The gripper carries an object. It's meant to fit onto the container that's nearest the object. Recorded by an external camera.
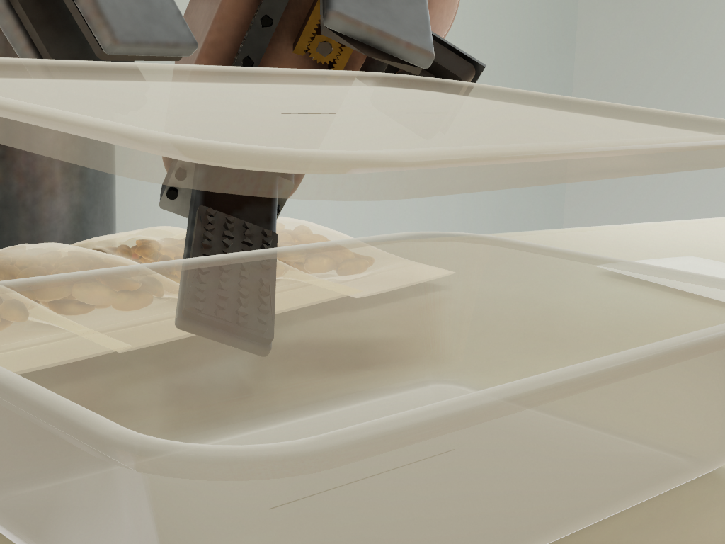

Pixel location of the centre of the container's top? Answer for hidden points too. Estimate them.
(375, 299)
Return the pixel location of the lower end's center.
(364, 121)
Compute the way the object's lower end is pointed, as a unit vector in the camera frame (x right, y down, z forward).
[-0.10, 0.97, 0.23]
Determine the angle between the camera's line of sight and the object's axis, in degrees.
85
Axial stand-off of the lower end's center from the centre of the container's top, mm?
36.0 mm
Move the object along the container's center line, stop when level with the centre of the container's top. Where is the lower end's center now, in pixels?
(357, 307)
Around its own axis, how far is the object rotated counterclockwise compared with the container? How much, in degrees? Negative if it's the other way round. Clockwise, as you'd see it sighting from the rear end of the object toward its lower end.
6
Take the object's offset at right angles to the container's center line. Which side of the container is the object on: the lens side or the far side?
the lens side
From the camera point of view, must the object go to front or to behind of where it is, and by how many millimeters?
To behind, 7.7 mm
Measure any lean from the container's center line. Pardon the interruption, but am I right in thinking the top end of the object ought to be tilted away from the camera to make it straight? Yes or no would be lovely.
Yes
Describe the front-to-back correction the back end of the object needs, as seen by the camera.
Leaning away from the camera
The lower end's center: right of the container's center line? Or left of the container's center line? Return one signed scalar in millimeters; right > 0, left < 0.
-3.4
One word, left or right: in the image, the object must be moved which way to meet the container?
right
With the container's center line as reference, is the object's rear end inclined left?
no
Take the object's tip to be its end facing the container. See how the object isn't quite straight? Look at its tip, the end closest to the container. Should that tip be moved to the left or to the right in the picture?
Right
